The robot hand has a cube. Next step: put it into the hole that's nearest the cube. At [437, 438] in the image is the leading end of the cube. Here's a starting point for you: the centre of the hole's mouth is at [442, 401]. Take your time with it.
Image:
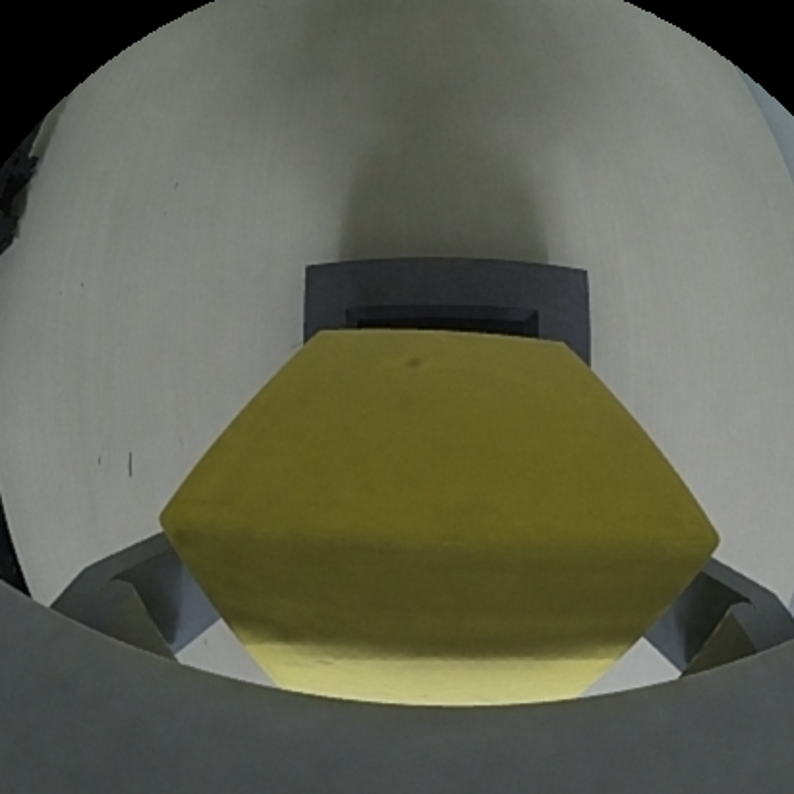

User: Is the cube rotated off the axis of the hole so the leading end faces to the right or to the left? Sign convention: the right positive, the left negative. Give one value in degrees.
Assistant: 0

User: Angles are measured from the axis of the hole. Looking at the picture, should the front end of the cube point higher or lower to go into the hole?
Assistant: lower

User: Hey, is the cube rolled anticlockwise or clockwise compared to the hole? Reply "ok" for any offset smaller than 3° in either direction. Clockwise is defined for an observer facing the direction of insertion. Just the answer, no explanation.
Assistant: ok

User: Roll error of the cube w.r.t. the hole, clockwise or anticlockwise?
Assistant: Clockwise

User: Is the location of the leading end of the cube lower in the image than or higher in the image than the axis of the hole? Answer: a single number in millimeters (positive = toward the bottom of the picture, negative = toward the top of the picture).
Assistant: 9.8

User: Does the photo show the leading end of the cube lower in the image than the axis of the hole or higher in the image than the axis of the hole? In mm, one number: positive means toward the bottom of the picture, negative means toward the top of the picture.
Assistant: 9.8

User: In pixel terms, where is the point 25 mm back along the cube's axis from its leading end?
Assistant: [436, 500]

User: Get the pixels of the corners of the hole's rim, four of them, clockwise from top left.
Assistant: [345, 307], [538, 309], [532, 497], [348, 495]

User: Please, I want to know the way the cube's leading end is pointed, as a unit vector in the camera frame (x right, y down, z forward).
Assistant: [0.04, -0.63, 0.78]

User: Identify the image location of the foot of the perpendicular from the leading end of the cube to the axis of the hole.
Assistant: [443, 401]

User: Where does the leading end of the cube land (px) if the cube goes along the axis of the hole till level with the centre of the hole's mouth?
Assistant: [436, 432]

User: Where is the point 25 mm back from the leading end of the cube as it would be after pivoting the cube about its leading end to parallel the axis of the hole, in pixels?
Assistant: [438, 452]
